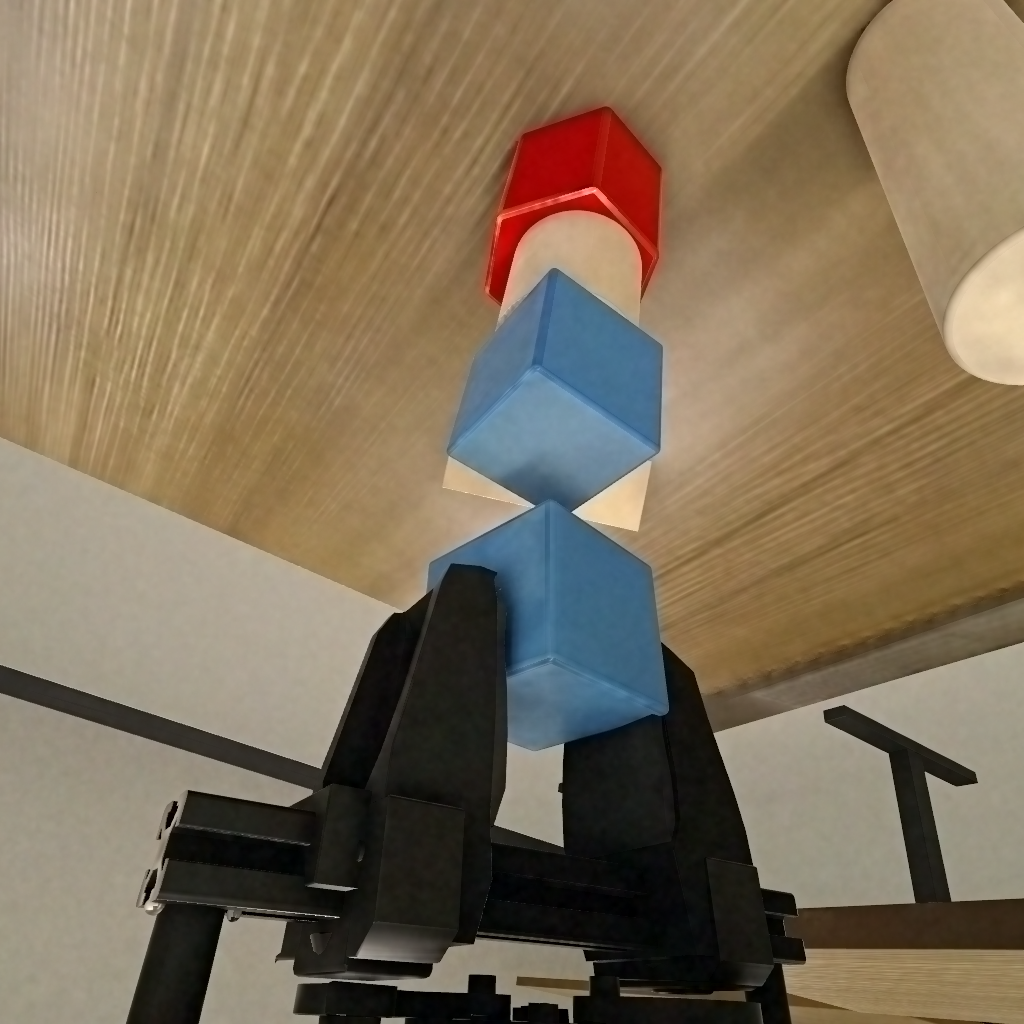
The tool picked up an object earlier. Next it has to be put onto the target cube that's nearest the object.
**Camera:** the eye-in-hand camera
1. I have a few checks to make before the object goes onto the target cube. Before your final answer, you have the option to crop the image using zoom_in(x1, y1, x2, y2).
zoom_in(310, 290, 930, 910)
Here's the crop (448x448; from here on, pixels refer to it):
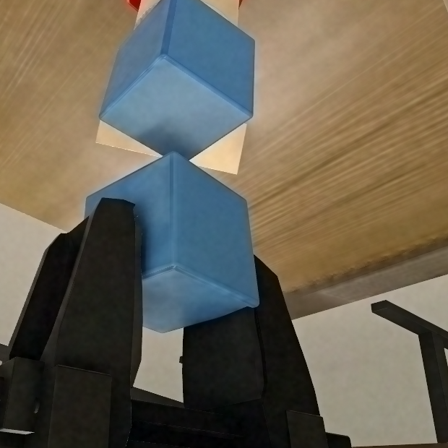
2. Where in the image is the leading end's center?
[166, 197]
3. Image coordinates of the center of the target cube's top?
[172, 118]
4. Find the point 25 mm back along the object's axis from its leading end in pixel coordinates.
[167, 290]
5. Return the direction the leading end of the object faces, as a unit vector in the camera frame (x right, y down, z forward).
[0.02, -0.81, 0.59]
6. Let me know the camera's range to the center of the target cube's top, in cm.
12.4 cm
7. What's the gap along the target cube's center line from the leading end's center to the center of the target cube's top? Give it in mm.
12 mm
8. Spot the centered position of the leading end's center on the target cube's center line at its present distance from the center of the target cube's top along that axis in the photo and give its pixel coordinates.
[166, 157]
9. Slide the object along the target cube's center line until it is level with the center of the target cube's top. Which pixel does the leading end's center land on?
[172, 160]
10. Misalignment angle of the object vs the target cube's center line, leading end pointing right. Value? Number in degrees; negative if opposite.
-8
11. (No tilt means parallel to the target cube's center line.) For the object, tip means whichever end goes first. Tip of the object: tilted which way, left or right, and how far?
8° to the left
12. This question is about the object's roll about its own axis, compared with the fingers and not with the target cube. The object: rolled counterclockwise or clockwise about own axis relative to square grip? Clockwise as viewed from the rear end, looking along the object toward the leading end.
Clockwise
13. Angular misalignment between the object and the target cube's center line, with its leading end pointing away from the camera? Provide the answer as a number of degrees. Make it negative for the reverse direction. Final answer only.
-1
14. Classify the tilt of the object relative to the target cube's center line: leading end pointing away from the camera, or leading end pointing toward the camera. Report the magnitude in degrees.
Toward, 1°
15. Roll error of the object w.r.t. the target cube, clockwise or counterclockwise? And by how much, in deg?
Clockwise, 11°
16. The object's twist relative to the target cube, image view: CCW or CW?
CW
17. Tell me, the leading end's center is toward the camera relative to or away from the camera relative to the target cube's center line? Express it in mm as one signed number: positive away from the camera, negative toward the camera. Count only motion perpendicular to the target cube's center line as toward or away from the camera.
17
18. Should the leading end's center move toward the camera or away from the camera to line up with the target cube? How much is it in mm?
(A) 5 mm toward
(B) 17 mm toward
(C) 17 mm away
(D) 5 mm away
B
